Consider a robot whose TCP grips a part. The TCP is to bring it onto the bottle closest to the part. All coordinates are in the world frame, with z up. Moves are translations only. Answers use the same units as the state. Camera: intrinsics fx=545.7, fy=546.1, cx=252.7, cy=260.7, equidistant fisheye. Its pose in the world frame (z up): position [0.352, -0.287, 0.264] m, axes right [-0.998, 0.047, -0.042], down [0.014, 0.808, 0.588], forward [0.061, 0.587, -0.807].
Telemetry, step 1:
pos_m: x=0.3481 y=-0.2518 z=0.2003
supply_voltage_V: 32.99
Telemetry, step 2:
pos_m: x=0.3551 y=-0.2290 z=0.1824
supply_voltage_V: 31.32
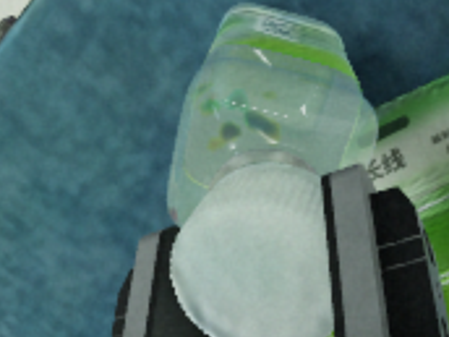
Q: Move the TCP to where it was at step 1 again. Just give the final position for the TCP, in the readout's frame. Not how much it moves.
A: x=0.3481 y=-0.2518 z=0.2003

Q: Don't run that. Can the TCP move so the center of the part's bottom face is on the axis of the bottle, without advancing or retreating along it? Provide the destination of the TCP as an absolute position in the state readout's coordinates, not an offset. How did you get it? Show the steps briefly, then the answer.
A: Now at x=0.3551 y=-0.2290 z=0.1824
Move by x=0.0031 y=0.0132 z=0.0000
x: 0.3551 + 0.0031 = 0.3582
y: -0.2290 + 0.0132 = -0.2158
z: 0.1824 + 0.0000 = 0.1824
So: x=0.3582 y=-0.2158 z=0.1824
